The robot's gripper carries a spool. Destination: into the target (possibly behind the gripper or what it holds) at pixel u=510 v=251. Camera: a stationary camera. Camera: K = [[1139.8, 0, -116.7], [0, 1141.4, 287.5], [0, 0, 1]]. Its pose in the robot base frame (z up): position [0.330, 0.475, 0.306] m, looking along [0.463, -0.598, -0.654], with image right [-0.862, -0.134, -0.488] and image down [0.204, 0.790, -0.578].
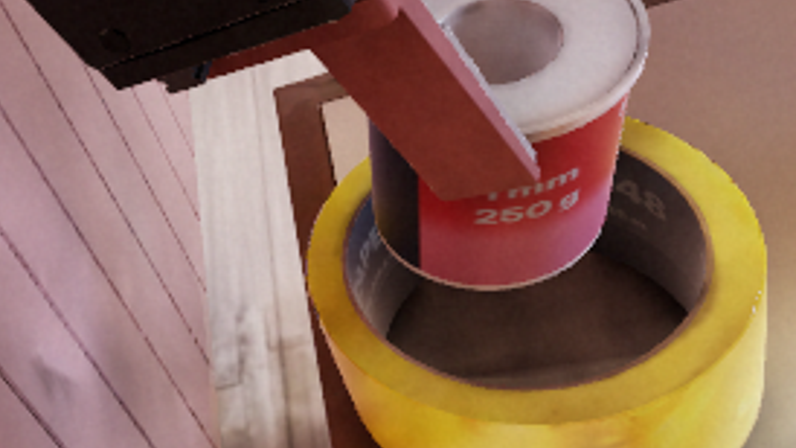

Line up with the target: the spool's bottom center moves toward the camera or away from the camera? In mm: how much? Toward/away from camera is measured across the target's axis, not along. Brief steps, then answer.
Bottom at (485, 204), target at (510, 251)
Gap along the axis ≈ 7.4 mm
Pushed straight in, it lands at (489, 222)
Its miss has a component of 32.0 px away from the camera
Scale that way ≈ 3.12 px/mm
Offset = 32.0 / 3.12 = 10.3 mm
So: Toward, 10.3 mm
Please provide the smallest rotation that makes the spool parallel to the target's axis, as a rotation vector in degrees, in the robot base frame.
[4, 8, 0]
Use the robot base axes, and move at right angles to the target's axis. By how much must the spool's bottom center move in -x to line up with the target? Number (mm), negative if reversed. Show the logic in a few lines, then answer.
Move right ≈ 3.2 mm, along [-1.00, 0.02, 0.00]
Move away from the camera ≈ -10.3 mm, along [-0.02, -1.00, 0.00]
x: 3.2 × -1.0 + -10.3 × -0.02 = -3.0 mm
So: 3.0
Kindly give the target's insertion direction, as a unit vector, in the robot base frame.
[0.00, 0.00, -1.00]
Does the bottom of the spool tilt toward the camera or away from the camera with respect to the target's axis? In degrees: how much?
Away, 4°
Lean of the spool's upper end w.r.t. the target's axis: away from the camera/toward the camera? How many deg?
Toward, 4°
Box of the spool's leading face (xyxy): [374, 125, 605, 289]
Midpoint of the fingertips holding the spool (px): (508, 66)
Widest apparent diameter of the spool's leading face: 231 px
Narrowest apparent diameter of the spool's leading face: 163 px
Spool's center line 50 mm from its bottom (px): (492, 65)
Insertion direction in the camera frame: [0.49, 0.58, 0.65]
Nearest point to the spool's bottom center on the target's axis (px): (506, 233)
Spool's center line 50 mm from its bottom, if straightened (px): (453, 63)
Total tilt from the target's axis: 9°
